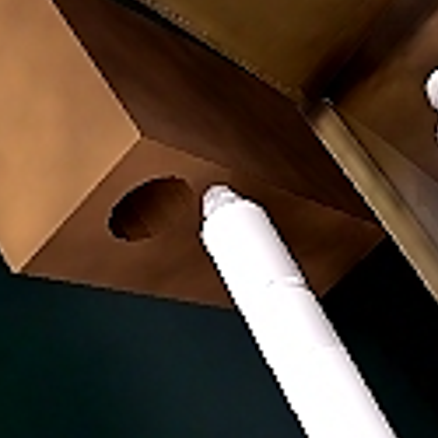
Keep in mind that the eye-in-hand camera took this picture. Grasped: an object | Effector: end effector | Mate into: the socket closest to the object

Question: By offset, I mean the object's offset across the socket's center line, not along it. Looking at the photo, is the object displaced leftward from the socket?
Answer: No

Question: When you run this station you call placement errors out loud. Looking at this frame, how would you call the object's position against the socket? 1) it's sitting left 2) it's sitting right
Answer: 2

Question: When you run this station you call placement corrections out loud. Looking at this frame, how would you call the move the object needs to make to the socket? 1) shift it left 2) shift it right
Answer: 1

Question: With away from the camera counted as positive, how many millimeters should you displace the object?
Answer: -4.9 mm

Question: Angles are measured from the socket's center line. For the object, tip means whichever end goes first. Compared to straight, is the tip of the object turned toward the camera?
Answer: No

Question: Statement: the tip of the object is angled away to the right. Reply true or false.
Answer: true

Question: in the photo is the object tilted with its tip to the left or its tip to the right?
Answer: right
